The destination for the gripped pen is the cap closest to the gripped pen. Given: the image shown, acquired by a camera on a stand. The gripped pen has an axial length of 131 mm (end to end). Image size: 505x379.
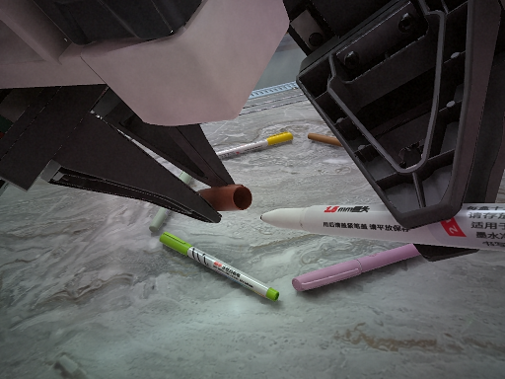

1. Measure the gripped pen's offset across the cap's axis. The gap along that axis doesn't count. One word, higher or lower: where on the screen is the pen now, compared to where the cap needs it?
lower
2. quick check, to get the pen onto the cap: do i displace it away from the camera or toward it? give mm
toward the camera, 5 mm
